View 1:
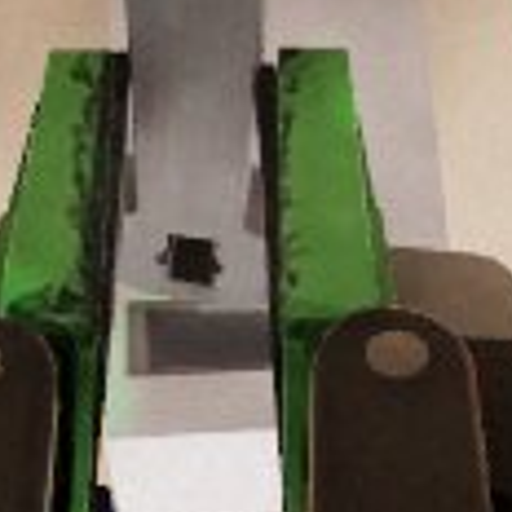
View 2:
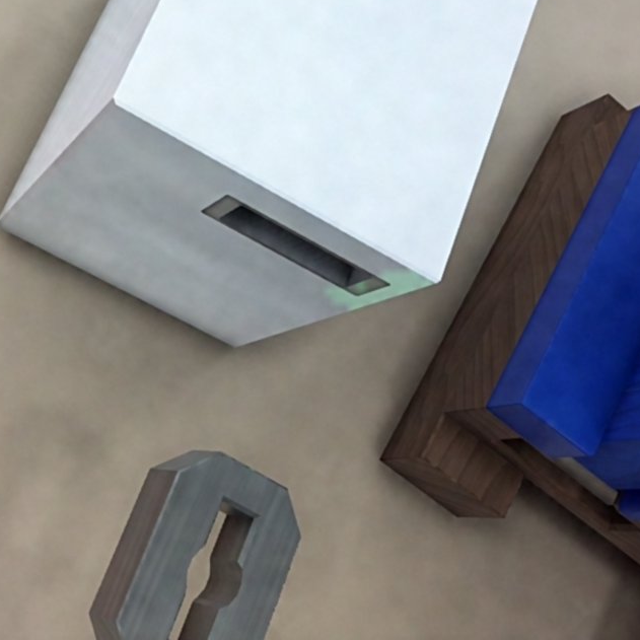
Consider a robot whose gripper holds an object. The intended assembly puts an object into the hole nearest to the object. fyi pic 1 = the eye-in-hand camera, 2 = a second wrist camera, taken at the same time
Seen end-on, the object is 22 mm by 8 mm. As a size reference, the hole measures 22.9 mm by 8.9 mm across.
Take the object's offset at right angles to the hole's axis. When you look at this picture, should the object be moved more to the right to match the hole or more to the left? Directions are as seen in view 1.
right

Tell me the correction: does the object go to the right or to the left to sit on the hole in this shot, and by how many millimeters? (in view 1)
To the right, 3.9 millimeters

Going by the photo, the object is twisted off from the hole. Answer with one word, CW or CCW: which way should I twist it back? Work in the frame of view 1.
CCW

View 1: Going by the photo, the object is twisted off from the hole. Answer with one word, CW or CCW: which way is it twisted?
CW

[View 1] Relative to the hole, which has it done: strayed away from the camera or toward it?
toward

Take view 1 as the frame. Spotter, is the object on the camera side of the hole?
Yes

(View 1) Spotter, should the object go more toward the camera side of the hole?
No
